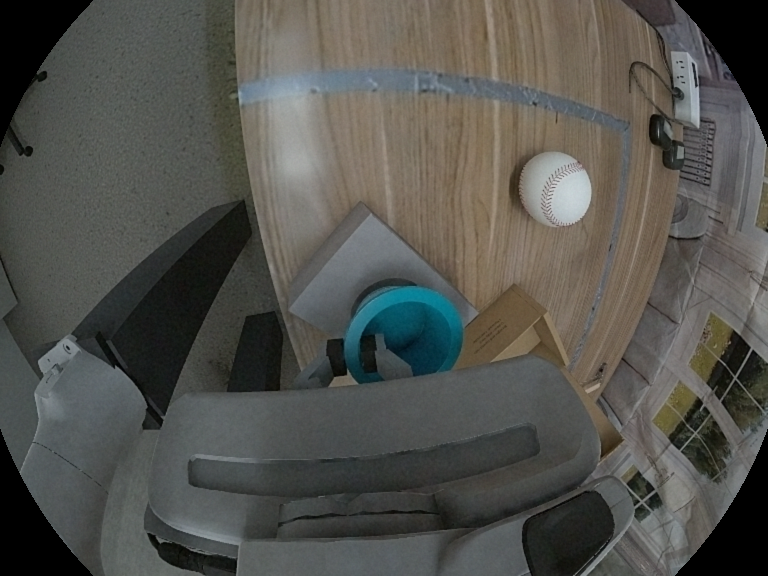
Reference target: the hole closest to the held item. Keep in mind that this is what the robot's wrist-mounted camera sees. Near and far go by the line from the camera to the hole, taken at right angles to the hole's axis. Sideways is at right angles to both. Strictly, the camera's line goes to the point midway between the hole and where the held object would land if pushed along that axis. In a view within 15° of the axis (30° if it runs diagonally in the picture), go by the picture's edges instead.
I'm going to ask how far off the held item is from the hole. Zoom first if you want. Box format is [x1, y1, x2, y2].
[270, 230, 440, 400]
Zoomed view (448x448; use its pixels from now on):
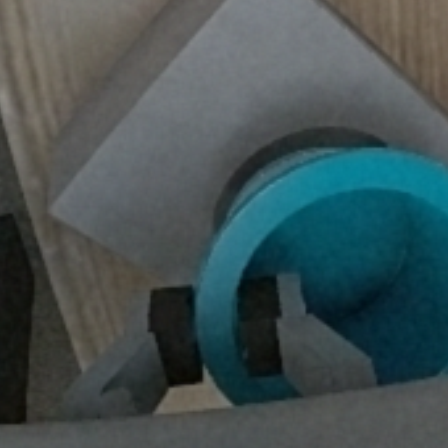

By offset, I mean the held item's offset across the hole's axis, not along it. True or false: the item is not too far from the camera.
True

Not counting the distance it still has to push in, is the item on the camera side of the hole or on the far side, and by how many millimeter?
On the camera side, 8 mm.

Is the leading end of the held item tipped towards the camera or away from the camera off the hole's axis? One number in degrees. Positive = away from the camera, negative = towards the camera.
13

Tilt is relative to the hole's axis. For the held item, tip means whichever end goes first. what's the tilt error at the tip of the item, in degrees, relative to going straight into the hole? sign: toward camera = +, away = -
-13°

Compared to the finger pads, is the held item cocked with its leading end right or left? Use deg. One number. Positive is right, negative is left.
-7

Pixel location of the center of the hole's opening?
(317, 221)

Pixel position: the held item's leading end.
(319, 241)

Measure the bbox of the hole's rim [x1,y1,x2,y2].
[212, 127, 416, 303]

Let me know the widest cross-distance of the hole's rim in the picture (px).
210

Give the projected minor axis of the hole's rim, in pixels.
168

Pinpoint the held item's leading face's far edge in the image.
(355, 315)

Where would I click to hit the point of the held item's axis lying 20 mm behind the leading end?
(336, 270)

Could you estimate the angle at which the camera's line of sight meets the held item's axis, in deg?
26

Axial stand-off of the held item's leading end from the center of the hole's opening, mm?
20 mm

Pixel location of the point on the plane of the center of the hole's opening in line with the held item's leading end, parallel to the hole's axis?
(302, 204)
